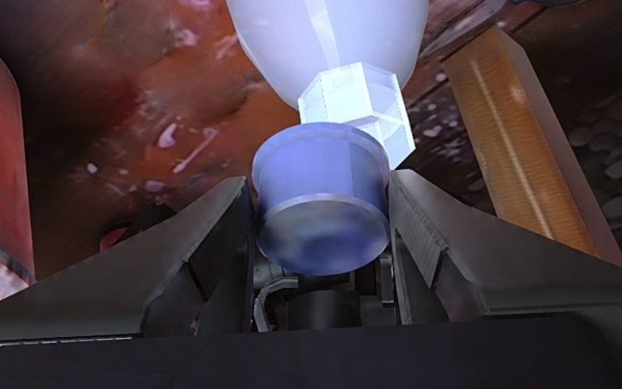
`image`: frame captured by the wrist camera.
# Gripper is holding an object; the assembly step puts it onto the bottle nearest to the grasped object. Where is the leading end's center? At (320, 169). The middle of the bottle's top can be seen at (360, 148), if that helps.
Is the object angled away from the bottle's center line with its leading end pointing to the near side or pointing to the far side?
far side
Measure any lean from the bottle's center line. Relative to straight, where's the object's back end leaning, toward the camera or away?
It's leaning toward the camera.
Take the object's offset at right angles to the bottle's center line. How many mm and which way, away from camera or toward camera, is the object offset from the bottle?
1.5 mm away from the camera.
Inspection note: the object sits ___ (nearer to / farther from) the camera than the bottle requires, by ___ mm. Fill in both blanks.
Farther from, 1.5 mm
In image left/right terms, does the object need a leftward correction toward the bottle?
No
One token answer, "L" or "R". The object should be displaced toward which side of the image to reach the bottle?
R
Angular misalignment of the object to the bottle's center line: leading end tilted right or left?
right
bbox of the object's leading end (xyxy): [252, 122, 388, 211]
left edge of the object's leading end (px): (253, 177)
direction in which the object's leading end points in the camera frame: [-0.03, -0.65, 0.76]
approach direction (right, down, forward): [-0.14, -0.70, 0.70]
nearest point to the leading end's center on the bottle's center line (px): (362, 158)
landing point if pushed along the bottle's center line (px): (319, 160)
